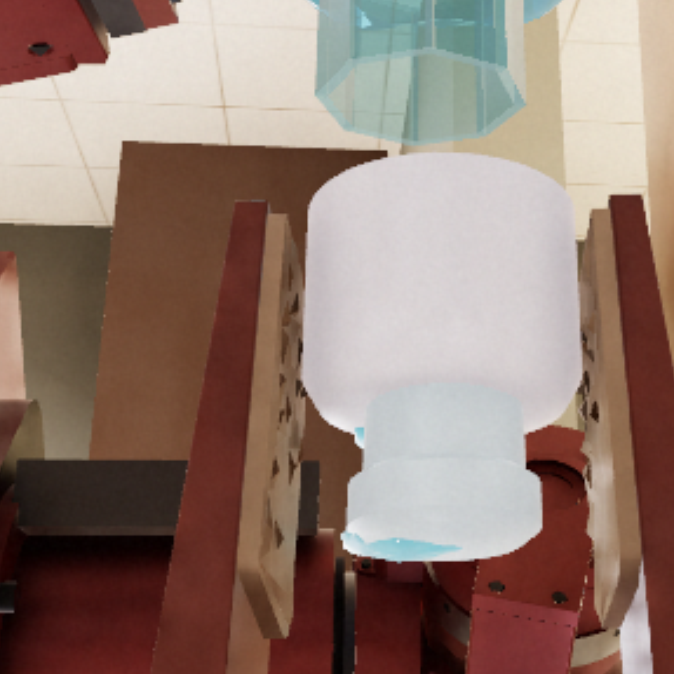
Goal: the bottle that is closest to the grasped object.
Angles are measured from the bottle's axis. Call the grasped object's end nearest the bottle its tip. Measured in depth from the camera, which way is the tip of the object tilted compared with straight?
Away from the camera

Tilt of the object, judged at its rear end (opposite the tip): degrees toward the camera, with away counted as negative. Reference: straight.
4.4°

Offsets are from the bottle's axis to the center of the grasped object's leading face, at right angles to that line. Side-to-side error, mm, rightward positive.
2 mm

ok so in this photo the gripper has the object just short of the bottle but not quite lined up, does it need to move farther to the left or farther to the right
farther to the left
